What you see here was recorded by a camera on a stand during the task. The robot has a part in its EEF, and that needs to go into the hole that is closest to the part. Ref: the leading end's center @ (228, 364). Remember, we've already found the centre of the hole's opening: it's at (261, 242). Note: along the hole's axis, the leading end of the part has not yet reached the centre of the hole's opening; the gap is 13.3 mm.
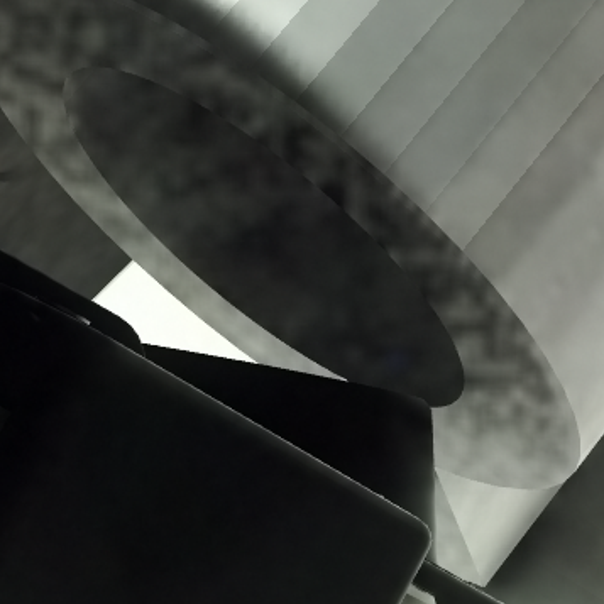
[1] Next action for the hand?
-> Swing the part's back end 28.8° left and 12.4° toward the camera, pivoting on its leading end. Shift the part 6 mm left and 1 mm toward the camera. Then guide it straight in.
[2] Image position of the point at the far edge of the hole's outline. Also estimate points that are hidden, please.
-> (219, 295)
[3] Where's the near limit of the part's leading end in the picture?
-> (258, 363)
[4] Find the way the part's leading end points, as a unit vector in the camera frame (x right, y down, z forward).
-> [0.18, -0.98, 0.05]
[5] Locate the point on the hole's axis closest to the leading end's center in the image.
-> (189, 329)
